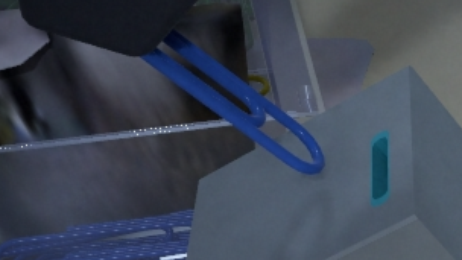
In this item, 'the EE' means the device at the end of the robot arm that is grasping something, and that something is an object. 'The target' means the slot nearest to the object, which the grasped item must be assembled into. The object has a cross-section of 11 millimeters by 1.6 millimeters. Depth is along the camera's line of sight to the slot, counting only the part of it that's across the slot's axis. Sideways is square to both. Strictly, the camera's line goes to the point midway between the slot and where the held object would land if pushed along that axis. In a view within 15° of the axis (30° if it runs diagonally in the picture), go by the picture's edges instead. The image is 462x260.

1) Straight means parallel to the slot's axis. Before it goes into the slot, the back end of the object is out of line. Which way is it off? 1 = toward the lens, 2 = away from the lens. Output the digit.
2
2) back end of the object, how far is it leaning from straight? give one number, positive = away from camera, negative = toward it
+11.9°
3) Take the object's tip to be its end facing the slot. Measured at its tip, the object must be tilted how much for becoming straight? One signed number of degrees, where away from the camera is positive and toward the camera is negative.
+11.9°
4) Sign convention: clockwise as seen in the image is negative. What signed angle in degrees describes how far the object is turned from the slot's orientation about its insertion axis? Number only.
8.5
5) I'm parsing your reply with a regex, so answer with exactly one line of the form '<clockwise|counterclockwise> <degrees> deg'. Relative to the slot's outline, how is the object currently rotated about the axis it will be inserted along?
counterclockwise 8.5 deg
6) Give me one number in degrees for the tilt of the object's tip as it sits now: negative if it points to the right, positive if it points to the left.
-10.2°
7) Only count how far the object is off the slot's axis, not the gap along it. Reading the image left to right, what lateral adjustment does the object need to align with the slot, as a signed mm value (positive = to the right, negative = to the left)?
+5 mm
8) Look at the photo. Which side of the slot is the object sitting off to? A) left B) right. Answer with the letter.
A
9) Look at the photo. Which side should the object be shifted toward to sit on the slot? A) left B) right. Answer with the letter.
B
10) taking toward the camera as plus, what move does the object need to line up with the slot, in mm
+5 mm
